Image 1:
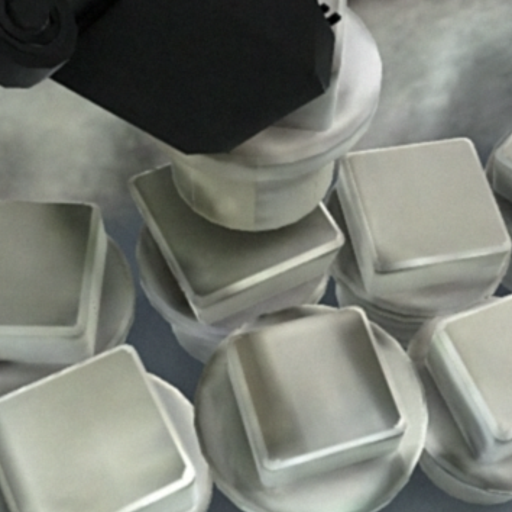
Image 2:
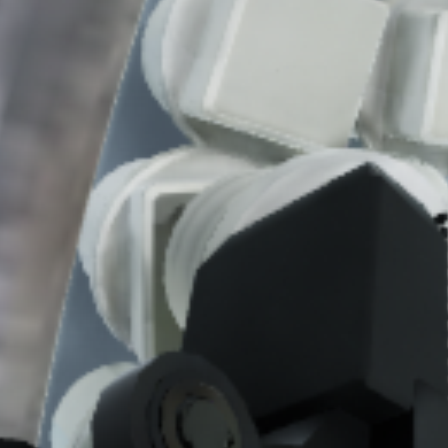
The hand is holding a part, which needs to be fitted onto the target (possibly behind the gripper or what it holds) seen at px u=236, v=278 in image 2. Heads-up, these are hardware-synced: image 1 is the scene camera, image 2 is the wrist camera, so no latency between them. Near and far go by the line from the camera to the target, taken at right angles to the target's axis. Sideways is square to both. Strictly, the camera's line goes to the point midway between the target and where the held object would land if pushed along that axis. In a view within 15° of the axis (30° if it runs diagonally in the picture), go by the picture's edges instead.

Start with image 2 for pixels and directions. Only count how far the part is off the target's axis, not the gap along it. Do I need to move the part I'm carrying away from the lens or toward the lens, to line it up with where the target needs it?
I need to move it away from the lens.

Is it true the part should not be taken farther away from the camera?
No

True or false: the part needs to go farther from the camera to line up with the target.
True

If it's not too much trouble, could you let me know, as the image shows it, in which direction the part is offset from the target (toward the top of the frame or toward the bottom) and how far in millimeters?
Toward the top of the frame, 2.0 mm

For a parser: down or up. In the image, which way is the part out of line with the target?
up

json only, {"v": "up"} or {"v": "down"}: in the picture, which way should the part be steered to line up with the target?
{"v": "down"}
